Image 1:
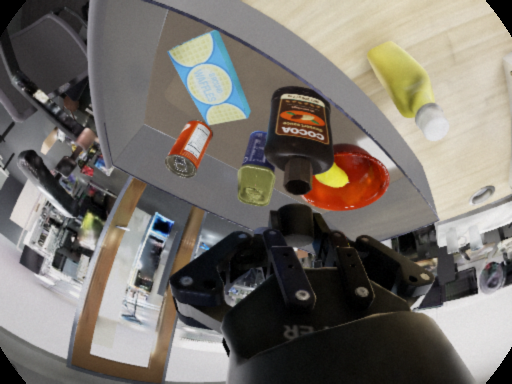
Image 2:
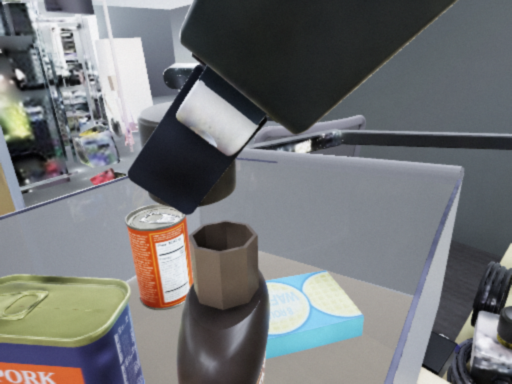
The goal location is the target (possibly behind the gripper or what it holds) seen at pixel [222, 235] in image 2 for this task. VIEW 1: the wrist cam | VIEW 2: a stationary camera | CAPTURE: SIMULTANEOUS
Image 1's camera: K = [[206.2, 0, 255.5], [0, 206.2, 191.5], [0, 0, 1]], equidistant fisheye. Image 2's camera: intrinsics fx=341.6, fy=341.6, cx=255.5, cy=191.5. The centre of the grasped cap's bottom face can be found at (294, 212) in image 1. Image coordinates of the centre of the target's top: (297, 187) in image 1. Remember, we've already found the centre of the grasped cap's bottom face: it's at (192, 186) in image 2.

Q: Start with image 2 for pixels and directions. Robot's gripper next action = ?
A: Tilt the grasped cap's rear end 7° away from the camera, pivoting on its leading end. Move the grasped cap 9.1 mm right and 1.9 mm toward the camera. Then guide it straight on.
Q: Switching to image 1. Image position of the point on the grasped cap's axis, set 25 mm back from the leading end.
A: (295, 240)
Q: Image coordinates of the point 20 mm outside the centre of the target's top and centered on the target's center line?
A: (296, 207)
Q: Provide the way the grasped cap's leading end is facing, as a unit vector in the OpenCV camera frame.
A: [0.06, -0.82, 0.57]
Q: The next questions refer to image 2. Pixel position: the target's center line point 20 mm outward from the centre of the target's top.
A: (218, 183)
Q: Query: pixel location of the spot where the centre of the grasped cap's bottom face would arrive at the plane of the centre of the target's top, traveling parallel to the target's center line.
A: (197, 235)
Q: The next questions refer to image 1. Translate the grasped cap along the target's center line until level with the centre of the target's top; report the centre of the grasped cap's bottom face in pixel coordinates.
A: (296, 193)
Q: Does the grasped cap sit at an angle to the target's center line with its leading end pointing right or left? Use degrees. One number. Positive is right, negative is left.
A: -7
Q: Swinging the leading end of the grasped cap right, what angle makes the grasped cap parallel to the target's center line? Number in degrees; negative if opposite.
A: 7
